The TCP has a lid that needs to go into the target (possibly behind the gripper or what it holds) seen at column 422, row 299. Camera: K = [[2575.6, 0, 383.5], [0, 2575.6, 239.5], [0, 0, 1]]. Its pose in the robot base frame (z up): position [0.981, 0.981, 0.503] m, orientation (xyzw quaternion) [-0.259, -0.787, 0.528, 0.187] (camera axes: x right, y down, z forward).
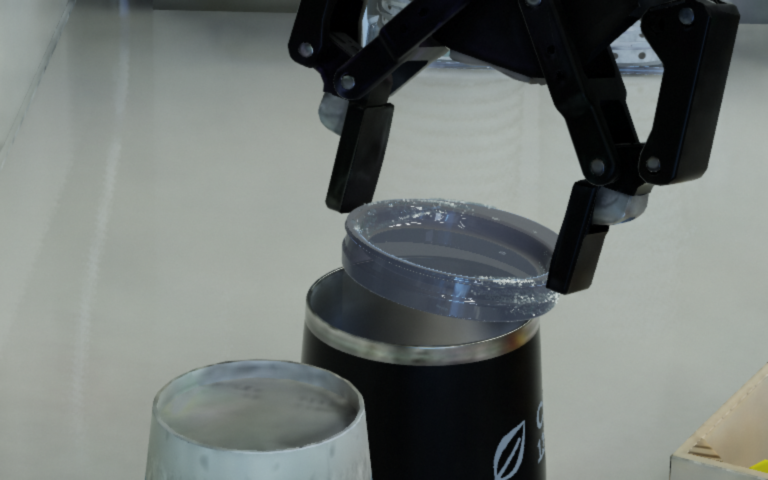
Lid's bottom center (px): (449, 281)

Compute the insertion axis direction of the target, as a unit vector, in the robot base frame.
[0.00, 0.00, -1.00]

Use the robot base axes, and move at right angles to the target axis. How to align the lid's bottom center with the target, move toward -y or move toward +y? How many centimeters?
0.86 cm -y

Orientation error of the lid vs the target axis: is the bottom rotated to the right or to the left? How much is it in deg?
9° left

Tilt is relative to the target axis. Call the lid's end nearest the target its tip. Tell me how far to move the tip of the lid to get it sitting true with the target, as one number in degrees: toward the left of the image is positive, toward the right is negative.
-9°
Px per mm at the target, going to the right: 3.0

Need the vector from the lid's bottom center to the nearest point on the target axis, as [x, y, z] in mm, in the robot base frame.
[4.6, -8.6, 0.0]

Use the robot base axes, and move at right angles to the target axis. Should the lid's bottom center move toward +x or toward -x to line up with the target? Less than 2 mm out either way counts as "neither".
+x
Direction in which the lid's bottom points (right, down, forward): [-0.18, 0.93, 0.32]

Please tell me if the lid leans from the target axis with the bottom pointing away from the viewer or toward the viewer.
Toward

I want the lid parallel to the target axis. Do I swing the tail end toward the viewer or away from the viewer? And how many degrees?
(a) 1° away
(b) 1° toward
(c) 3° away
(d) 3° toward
d
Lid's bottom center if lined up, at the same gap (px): (423, 276)
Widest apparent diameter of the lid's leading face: 218 px
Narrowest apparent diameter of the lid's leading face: 72 px
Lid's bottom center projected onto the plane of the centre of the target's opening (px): (448, 305)
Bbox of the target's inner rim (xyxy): [309, 257, 533, 346]

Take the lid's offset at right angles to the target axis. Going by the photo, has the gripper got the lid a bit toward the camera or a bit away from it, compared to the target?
A bit toward the camera, 3.8 mm.
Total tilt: 10°
